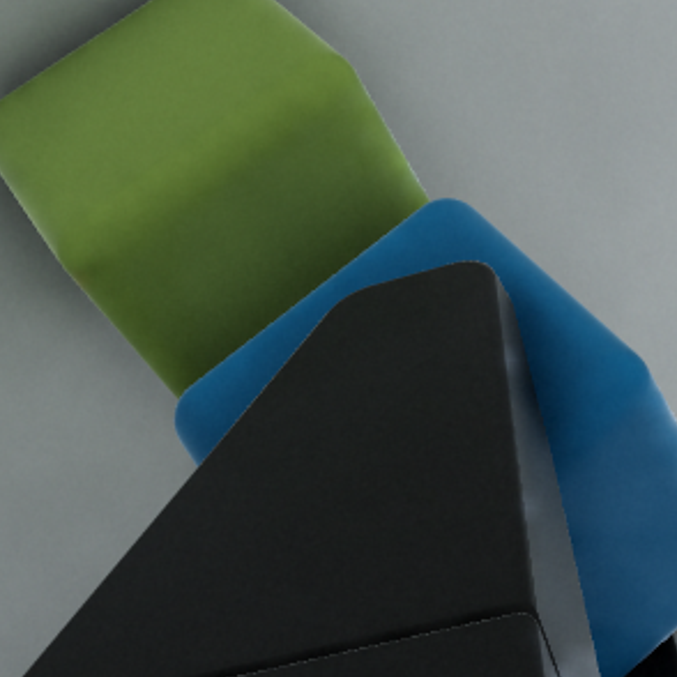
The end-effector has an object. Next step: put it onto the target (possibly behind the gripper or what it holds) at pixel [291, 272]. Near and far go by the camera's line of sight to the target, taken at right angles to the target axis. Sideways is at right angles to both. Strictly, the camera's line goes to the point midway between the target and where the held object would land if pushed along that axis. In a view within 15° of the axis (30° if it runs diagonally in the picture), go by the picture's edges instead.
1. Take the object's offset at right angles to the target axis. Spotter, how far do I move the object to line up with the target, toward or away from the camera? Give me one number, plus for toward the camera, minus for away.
+5.4 mm

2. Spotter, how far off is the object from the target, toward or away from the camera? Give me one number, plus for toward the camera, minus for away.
-5.4 mm

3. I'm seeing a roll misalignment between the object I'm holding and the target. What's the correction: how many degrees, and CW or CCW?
2° CW

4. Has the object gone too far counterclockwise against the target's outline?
Yes

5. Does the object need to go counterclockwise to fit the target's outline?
No
